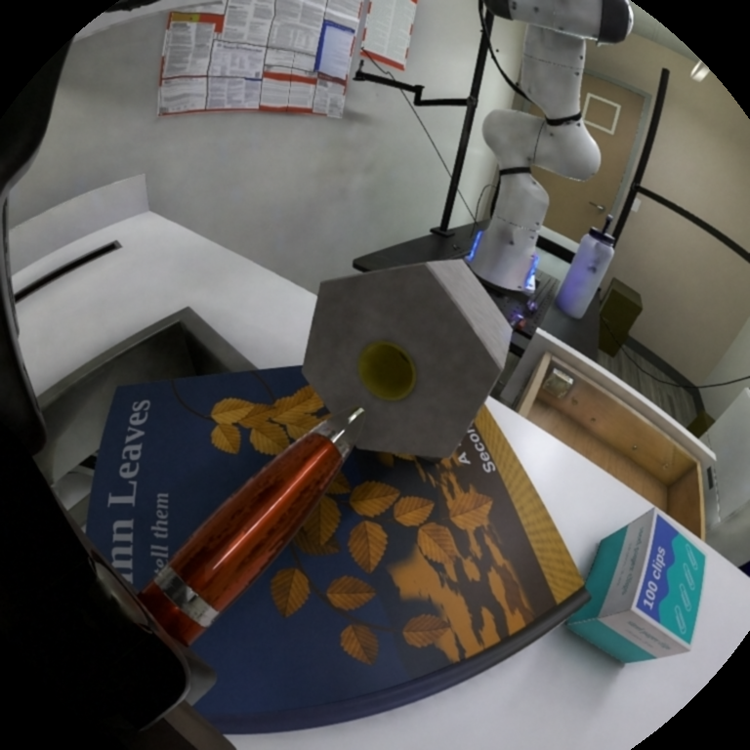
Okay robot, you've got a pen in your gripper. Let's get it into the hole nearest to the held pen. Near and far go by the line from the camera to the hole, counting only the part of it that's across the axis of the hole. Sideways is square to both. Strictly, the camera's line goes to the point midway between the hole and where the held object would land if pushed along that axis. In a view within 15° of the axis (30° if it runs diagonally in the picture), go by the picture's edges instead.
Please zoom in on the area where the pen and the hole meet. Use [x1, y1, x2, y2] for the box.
[220, 340, 460, 580]
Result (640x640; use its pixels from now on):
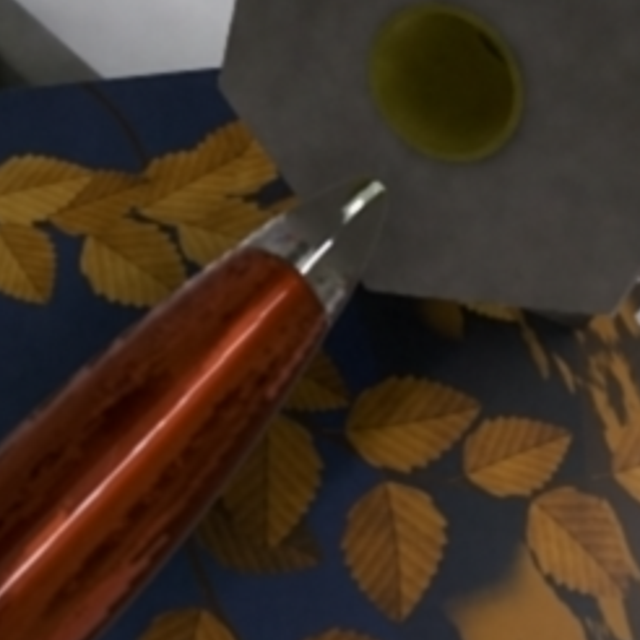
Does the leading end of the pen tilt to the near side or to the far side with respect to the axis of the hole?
Near side
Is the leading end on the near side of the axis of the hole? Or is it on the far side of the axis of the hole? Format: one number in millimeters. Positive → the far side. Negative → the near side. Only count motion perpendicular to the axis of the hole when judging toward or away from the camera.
4.5
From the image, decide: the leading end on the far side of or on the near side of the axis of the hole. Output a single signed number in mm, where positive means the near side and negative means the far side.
-4.5
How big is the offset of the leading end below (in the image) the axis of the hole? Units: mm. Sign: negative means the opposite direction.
3.2
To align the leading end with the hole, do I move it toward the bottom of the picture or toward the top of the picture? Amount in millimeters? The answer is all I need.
Up, 3.2 mm
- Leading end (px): (371, 191)
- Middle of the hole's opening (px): (442, 84)
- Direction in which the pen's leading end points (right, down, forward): [0.47, -0.47, 0.74]
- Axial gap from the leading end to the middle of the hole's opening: 13.7 mm
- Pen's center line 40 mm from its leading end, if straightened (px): (46, 481)
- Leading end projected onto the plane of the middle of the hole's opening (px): (436, 132)
